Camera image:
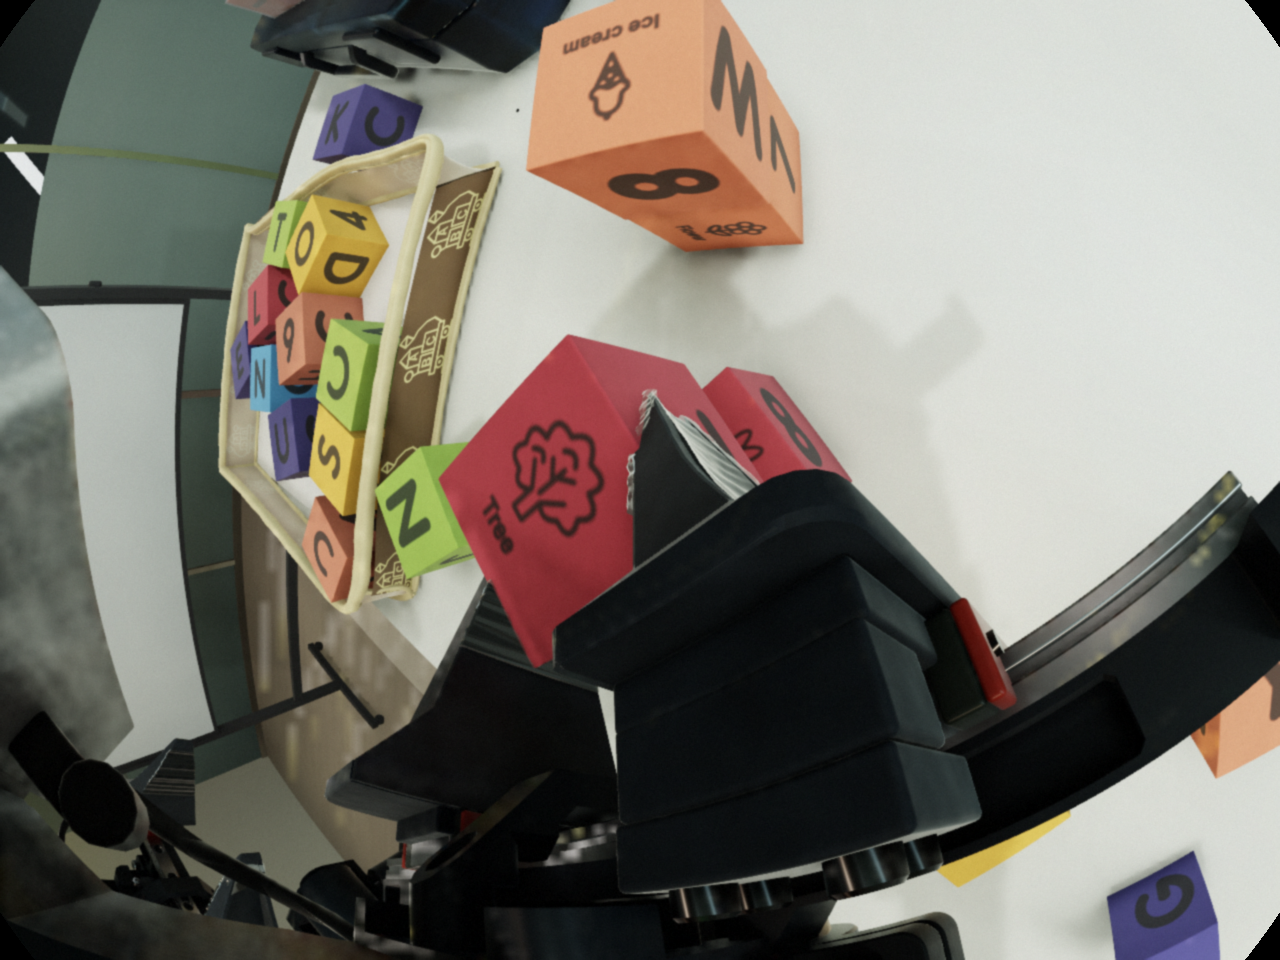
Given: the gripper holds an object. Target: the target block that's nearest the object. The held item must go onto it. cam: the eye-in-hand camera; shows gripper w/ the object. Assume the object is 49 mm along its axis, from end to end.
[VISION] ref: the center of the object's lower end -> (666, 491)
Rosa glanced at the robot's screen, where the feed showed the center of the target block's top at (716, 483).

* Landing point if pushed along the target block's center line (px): (695, 482)
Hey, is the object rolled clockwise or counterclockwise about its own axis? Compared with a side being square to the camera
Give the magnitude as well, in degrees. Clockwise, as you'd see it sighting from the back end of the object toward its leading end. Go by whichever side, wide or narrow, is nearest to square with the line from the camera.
Counterclockwise, 24 degrees
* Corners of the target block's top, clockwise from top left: (616, 466), (726, 364), (832, 503), (704, 593)
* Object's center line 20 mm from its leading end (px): (626, 498)
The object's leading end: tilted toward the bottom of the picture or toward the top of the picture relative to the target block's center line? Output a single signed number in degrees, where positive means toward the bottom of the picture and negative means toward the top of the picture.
3
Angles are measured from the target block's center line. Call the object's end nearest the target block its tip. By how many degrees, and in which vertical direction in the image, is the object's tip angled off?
3° down
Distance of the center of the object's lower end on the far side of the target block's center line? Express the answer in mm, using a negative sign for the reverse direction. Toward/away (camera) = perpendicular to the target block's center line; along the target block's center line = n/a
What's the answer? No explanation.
6.4
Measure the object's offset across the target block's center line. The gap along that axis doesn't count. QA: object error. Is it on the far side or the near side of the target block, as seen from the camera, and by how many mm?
Far side, 6.4 mm
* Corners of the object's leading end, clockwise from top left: (566, 467), (684, 362), (789, 520), (648, 609)
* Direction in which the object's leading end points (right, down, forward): [0.51, -0.07, 0.85]
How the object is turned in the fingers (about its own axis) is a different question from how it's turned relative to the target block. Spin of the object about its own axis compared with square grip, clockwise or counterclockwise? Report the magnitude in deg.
Clockwise, 2 degrees
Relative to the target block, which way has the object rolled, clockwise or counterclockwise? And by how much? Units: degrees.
Clockwise, 2 degrees
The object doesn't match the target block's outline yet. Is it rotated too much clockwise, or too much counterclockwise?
It's rotated too much clockwise.
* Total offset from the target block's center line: 6.8 mm
